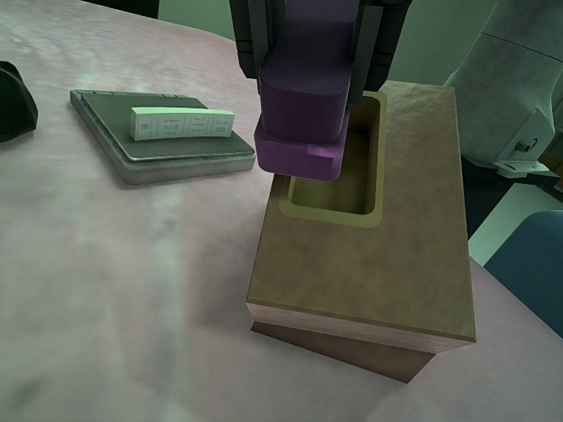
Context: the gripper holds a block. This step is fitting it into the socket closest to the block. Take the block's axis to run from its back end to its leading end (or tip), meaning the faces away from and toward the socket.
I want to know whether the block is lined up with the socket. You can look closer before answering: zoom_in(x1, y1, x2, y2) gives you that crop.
zoom_in(190, 0, 520, 330)
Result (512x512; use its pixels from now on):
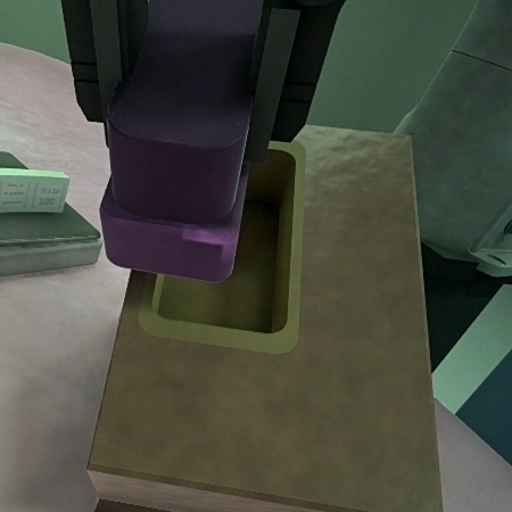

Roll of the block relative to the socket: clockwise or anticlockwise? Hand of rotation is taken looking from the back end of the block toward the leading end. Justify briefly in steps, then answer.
Across its leading end, its midline runs from [130, 181] to [243, 197]
Matched to the socket, that would run from [130, 182] to [243, 195]
So it's rolled about 2° clockwise
Answer: clockwise

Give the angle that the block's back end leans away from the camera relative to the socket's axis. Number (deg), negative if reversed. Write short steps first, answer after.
Leading end at [186, 189]
30 mm back along its center line: [193, 93]
If it were straight, that would be at [193, 98]
The difference has a component of 5.0 px further from the camera
At about 2.94 px/mm, that's 5.0 / 2.94 = 1.7 mm
Its back end leans asin(1.7 / 30) = 3° that way, so its leading end points nearer to the camera
Answer: 3

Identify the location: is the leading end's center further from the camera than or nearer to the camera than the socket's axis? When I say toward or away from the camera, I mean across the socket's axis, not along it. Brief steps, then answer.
Leading end at [186, 189], socket at [229, 226]
Gap along the axis ≈ 9.2 mm
Pushed straight in, it lands at [184, 211]
Its miss has a component of 10.4 px further from the camera
Scale that way ≈ 2.68 px/mm
Offset = 10.4 / 2.68 = 3.9 mm
Answer: further

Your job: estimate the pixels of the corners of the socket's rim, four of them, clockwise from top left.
[183, 139], [296, 151], [286, 336], [149, 316]

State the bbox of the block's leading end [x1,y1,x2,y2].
[103, 111, 255, 288]

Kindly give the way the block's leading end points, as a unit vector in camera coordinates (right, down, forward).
[0.01, 0.52, 0.85]
